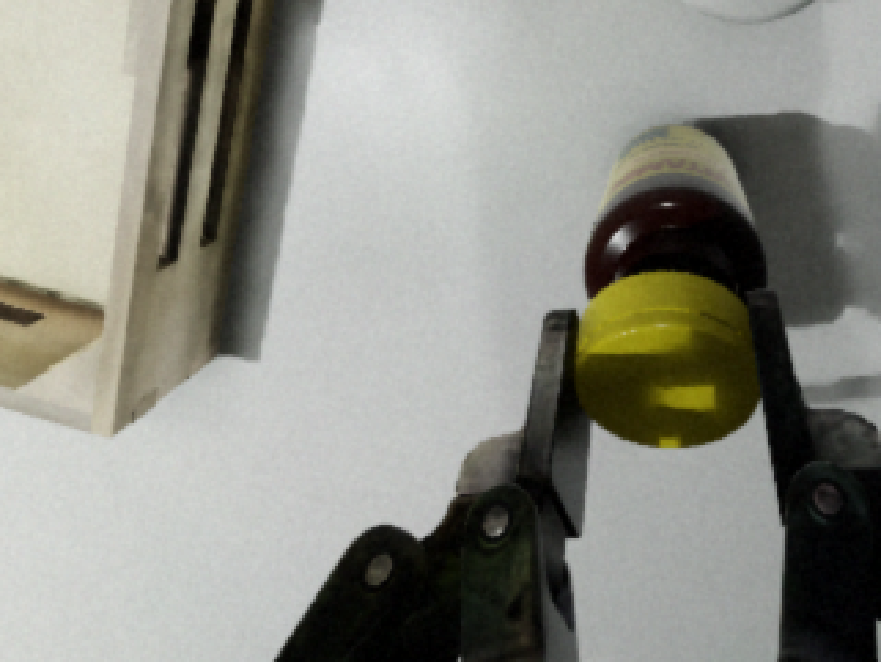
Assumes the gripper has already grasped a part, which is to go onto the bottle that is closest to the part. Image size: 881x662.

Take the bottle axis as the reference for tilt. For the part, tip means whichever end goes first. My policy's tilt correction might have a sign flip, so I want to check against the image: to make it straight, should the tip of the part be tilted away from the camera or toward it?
The tip should be tilted away from the camera.

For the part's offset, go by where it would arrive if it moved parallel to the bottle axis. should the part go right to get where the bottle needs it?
yes

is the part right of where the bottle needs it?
no
